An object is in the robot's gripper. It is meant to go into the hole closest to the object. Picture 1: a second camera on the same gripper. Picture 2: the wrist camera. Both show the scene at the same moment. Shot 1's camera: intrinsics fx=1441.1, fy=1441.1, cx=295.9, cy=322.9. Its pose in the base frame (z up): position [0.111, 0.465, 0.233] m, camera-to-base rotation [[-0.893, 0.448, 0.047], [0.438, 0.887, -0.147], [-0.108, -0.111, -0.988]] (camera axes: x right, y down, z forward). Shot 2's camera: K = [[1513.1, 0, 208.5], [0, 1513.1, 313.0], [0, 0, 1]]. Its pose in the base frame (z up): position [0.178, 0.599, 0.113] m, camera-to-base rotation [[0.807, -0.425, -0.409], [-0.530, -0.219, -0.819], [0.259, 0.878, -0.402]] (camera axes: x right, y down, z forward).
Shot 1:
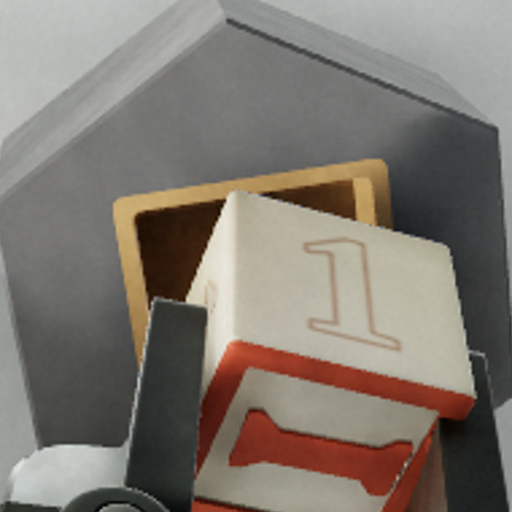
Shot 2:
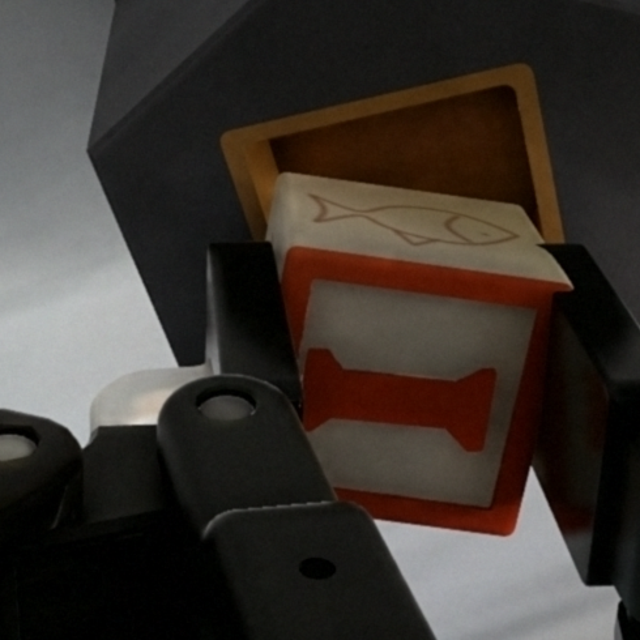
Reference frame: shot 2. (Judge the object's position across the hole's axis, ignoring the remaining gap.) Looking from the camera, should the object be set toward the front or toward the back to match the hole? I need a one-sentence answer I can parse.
It should be set toward the front.
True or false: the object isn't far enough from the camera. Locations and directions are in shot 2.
False
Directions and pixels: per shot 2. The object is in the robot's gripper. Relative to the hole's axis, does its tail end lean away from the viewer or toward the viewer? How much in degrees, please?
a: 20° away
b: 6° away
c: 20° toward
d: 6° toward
c
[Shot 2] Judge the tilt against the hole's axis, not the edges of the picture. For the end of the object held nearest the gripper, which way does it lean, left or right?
right
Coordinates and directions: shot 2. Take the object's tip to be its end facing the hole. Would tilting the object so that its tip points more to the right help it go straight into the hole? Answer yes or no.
yes
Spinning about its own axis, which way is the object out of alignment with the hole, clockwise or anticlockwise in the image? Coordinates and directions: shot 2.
It's out clockwise.
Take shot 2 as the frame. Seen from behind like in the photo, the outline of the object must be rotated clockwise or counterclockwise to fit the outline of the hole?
counterclockwise
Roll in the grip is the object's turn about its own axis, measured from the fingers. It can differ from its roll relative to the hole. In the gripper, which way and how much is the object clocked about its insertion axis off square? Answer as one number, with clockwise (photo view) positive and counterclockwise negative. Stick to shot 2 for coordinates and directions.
7°
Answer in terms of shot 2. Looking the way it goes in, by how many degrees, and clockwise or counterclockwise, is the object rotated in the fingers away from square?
It's rotated 7° clockwise away from square.
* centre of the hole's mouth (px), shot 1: [265, 306]
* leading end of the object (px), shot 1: [303, 298]
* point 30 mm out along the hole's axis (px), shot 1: [293, 391]
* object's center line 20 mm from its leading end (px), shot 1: [308, 401]
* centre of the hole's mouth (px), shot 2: [403, 222]
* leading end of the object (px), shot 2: [377, 301]
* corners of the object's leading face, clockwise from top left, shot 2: [274, 168], [524, 203], [475, 427], [238, 395]
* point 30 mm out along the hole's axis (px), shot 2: [416, 382]
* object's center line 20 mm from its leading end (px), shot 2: [394, 359]
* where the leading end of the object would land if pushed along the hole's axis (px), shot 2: [375, 254]
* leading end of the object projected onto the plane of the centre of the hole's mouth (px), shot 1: [294, 274]
